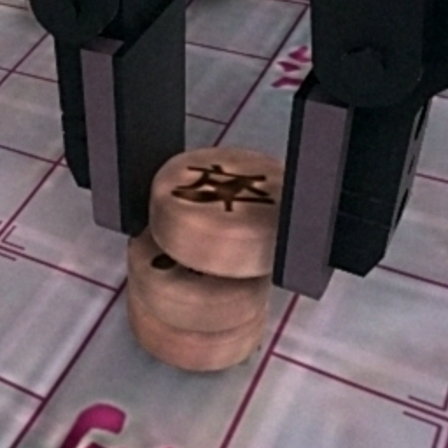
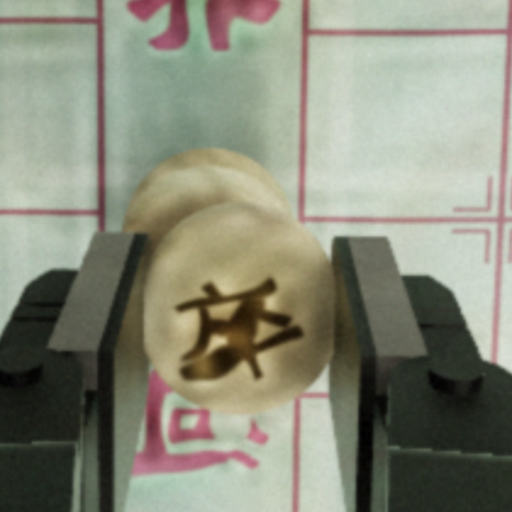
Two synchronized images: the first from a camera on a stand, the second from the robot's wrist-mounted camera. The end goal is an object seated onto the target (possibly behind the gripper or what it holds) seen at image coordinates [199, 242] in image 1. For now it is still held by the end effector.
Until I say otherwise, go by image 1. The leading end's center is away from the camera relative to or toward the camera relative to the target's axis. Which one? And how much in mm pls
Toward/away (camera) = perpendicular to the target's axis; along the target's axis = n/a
2 mm toward
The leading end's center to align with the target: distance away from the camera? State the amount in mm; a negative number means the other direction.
2
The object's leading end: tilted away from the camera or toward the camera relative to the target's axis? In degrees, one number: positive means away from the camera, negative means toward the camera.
-9
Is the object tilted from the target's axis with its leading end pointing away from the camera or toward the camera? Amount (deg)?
9° toward
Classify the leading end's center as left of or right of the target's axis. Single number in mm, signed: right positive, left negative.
4
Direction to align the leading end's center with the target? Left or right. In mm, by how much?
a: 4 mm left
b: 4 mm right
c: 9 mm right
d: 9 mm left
a
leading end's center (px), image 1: (225, 233)
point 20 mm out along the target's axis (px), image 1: (202, 155)
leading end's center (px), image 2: (240, 295)
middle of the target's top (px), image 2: (206, 276)
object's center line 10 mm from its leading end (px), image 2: (239, 317)
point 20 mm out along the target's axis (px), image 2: (201, 346)
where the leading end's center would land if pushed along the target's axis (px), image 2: (240, 280)
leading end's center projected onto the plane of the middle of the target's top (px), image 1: (223, 252)
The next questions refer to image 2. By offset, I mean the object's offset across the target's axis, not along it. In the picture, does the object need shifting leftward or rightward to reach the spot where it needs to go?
It needs shifting leftward.
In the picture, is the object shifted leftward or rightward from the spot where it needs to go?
It's shifted rightward.
